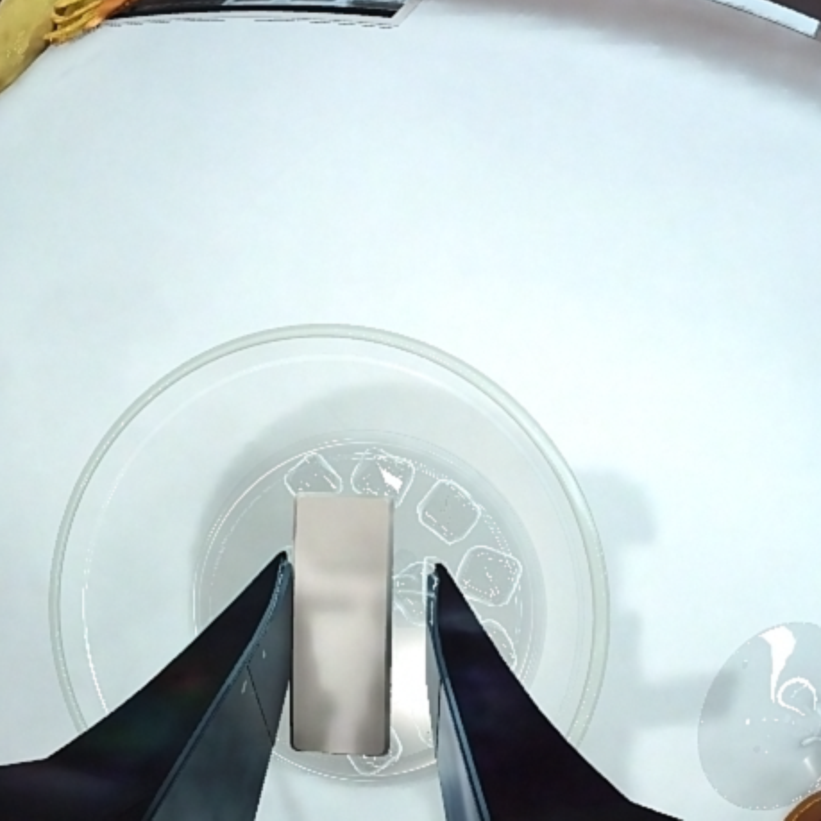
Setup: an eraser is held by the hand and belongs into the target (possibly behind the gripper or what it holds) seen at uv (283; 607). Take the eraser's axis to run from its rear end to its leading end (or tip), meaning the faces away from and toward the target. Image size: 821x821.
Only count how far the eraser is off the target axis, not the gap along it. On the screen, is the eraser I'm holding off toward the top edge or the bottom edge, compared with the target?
bottom
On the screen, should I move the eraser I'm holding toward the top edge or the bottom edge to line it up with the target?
top
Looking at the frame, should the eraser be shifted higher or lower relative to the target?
Higher
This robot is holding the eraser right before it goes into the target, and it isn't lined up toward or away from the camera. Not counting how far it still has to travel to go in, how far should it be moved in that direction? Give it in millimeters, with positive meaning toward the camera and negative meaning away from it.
-19 mm
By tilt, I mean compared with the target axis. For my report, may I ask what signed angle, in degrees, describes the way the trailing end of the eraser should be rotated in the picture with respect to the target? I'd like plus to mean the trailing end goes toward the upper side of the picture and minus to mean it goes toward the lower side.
+7°
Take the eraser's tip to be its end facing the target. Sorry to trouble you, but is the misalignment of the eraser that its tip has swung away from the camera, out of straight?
Yes
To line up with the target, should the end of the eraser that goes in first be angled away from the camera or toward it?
toward
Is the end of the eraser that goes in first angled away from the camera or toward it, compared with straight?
away
